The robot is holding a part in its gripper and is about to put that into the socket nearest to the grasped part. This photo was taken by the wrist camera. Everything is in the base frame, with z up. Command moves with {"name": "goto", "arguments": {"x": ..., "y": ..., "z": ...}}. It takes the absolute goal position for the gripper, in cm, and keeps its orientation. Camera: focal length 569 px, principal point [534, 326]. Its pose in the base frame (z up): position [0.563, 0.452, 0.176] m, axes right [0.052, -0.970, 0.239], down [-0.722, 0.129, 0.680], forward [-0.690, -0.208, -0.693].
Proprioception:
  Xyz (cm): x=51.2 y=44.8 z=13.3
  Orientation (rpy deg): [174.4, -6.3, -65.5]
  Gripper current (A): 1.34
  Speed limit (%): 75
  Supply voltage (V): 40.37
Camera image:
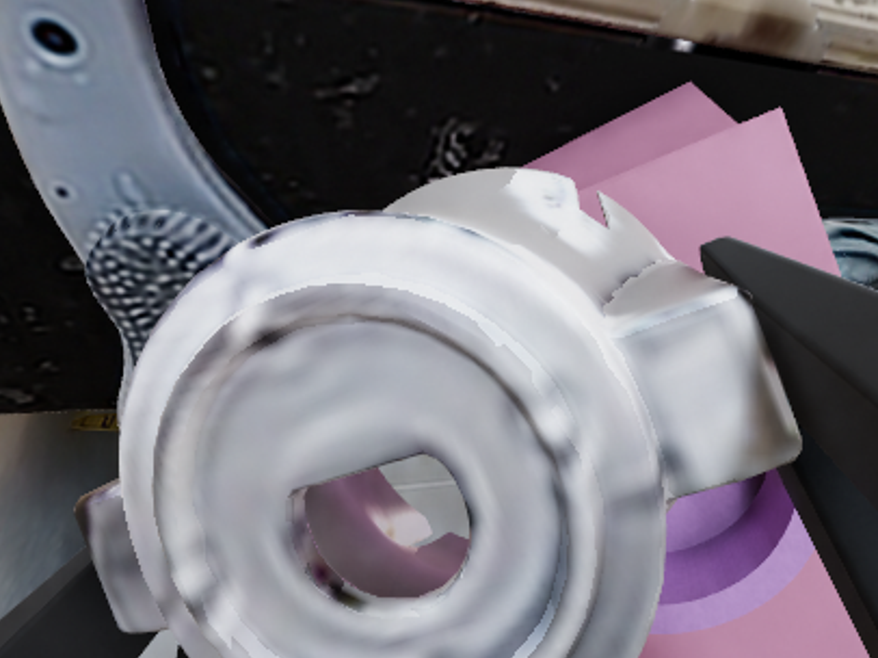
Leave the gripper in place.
{"name": "goto", "arguments": {"x": 51.2, "y": 44.8, "z": 13.3}}
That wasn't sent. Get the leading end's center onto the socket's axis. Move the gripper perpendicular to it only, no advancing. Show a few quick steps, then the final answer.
Now at x=51.2 y=44.8 z=13.3
Move by x=-2.1 y=-1.9 z=2.7
x: 51.2 - 2.1 = 49.1
y: 44.8 - 1.9 = 42.9
z: 13.3 + 2.7 = 16.0
=> {"name": "goto", "arguments": {"x": 49.1, "y": 42.9, "z": 16.0}}
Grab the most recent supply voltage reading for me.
40.37 V
